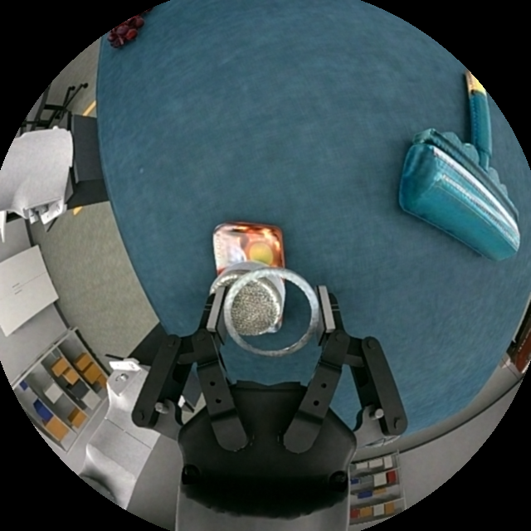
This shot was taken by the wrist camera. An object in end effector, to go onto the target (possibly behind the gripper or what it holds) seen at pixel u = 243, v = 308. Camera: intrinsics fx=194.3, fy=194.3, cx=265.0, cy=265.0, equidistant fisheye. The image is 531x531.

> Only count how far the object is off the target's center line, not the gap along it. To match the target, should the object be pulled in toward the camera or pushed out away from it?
Pushed out
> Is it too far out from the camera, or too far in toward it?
Too far in toward the camera, 11.9 mm.
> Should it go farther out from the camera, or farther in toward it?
Farther out from the camera, 11.9 mm.
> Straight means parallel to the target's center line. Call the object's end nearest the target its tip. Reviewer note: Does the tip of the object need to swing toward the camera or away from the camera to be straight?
The tip needs to swing 16.3° toward the camera.
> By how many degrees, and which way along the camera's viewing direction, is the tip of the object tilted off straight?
16.3° away from the camera
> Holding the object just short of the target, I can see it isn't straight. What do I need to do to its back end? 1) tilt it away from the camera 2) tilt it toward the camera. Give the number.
1
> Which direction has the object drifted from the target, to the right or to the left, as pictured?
It has drifted to the right.
